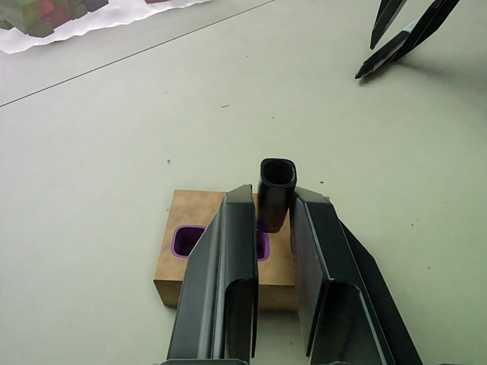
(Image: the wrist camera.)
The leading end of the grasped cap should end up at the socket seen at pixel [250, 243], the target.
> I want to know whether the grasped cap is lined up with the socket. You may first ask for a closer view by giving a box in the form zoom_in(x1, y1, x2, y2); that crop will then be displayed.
zoom_in(220, 120, 390, 290)
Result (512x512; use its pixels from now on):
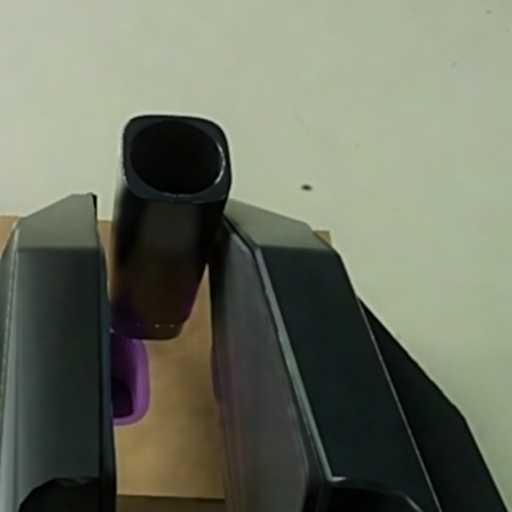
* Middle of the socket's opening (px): (92, 372)
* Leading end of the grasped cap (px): (144, 307)
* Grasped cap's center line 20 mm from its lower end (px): (162, 225)
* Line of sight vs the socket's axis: 30 degrees
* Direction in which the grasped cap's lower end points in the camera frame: [-0.03, 0.56, 0.83]
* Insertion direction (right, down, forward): [-0.04, 0.66, 0.75]
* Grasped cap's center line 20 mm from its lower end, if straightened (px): (163, 207)

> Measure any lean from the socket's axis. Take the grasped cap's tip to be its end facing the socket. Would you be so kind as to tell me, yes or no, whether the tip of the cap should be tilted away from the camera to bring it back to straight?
No

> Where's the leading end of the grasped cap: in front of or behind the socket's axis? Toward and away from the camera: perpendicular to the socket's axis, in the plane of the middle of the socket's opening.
Behind

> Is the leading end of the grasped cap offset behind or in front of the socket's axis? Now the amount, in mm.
6.1 mm behind
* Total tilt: 7 degrees
